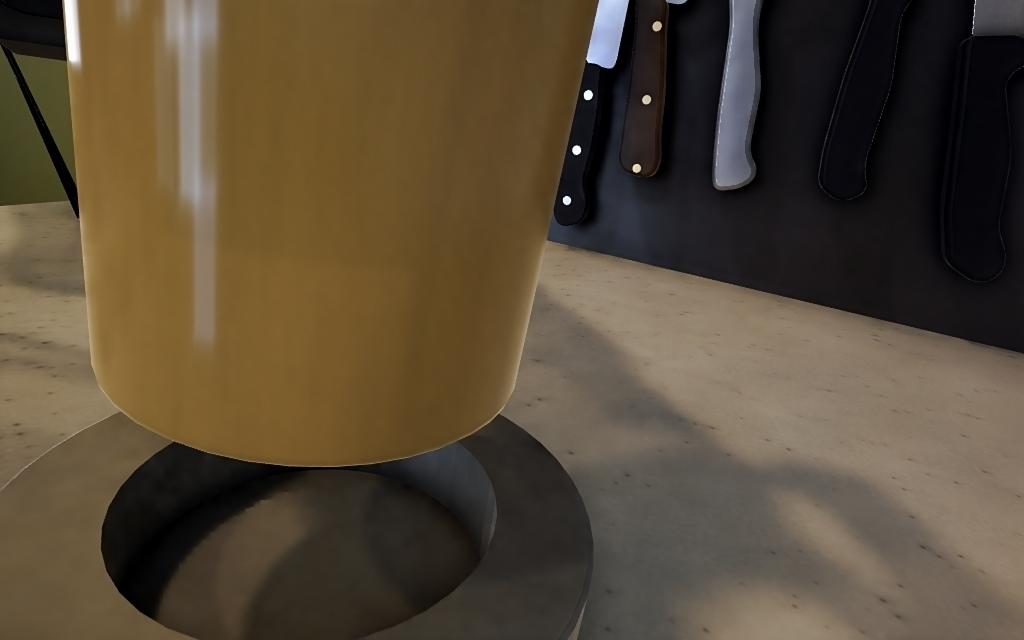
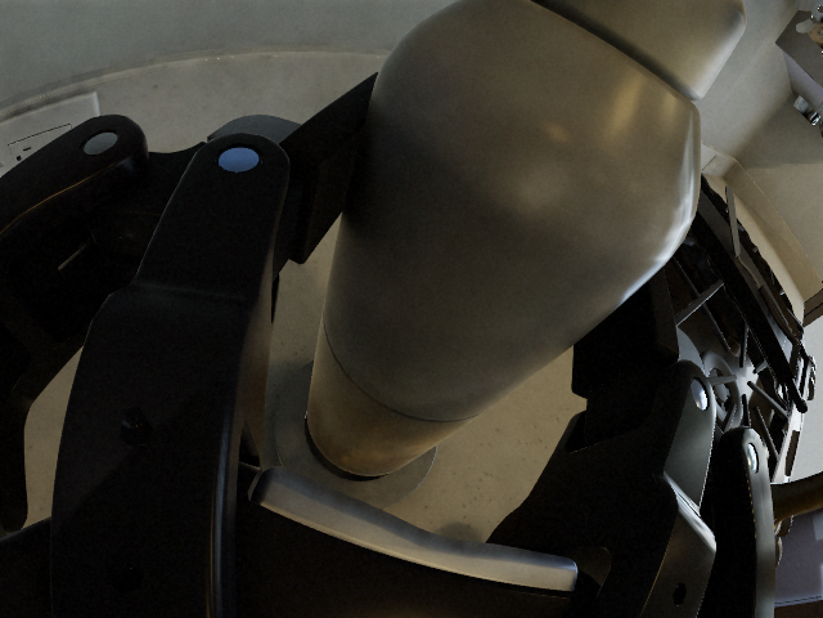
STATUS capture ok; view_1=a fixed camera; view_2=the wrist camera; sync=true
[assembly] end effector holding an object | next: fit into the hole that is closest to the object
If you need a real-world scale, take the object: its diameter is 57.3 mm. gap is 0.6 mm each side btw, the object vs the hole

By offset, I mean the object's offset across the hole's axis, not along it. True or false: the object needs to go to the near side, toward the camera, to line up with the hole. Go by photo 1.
True
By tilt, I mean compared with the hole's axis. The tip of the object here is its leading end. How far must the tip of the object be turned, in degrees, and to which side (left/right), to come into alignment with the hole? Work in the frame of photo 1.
2 degrees, right
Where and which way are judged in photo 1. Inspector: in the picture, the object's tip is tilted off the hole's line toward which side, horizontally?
Left
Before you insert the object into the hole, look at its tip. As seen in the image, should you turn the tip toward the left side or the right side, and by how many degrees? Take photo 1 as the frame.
The right side, 2 degrees
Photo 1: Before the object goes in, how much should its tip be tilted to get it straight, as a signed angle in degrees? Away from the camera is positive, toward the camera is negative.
-2°
